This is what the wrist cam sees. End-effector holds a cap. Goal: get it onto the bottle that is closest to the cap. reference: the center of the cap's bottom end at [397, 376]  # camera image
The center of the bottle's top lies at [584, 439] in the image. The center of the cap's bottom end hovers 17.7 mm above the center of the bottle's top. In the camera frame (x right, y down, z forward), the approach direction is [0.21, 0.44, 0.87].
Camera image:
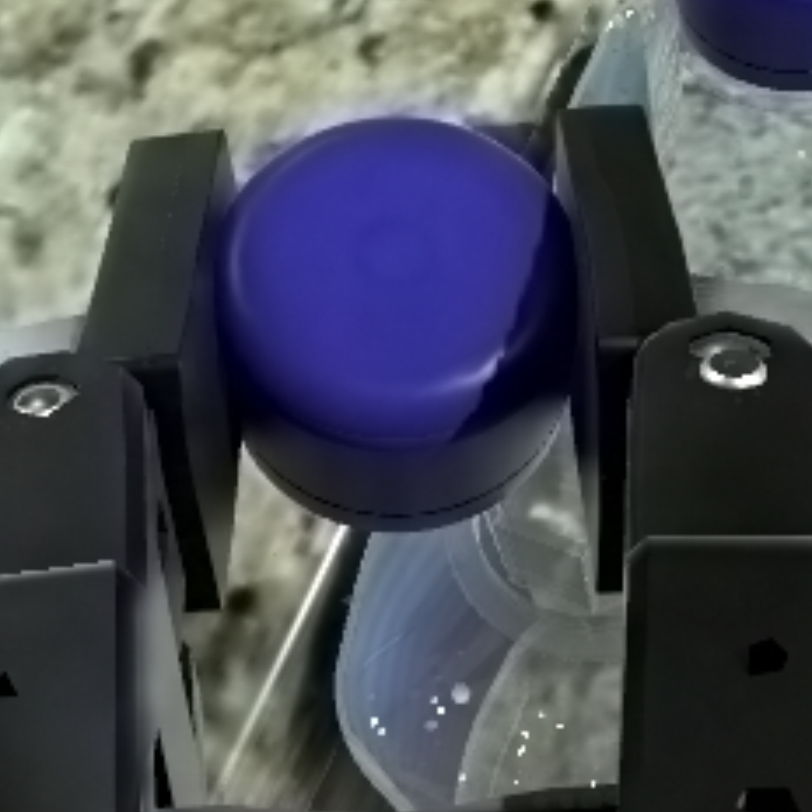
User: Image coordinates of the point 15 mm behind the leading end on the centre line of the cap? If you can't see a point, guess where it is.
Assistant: [395, 290]
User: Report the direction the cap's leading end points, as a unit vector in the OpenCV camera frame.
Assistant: [0.04, 0.45, 0.89]
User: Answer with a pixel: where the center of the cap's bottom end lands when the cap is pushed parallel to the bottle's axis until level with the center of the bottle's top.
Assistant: [431, 457]
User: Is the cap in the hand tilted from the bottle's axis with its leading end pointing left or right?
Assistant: left
